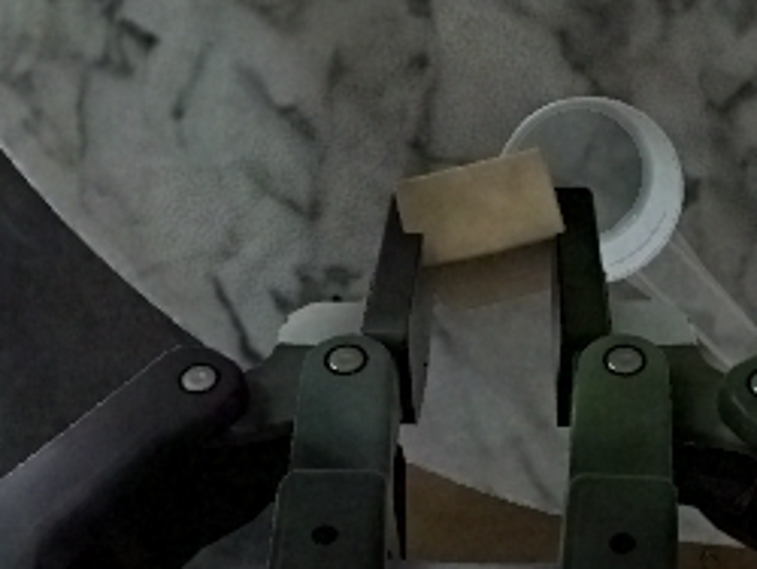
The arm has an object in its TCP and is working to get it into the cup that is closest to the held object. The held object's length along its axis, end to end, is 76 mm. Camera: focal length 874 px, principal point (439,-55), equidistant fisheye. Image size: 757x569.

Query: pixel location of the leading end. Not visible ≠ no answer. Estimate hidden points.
(493,271)
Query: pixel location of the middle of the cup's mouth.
(589,192)
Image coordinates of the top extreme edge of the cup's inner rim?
(588,101)
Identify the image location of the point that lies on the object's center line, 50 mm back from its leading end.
(485,236)
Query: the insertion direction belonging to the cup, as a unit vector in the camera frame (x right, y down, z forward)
[0.10, 0.16, 0.98]
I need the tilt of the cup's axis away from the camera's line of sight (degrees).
8°
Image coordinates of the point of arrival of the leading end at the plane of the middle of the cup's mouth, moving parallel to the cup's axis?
(494,267)
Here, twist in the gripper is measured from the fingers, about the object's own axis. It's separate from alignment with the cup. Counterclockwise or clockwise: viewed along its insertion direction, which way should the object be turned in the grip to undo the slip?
It should be turned clockwise in the grip.
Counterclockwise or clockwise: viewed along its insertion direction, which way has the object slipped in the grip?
It has slipped counterclockwise in the grip.
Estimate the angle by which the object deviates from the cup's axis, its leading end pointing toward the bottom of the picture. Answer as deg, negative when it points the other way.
20
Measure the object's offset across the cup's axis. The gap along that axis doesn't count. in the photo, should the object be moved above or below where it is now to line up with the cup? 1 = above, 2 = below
1
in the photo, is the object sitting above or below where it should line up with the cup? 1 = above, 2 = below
2
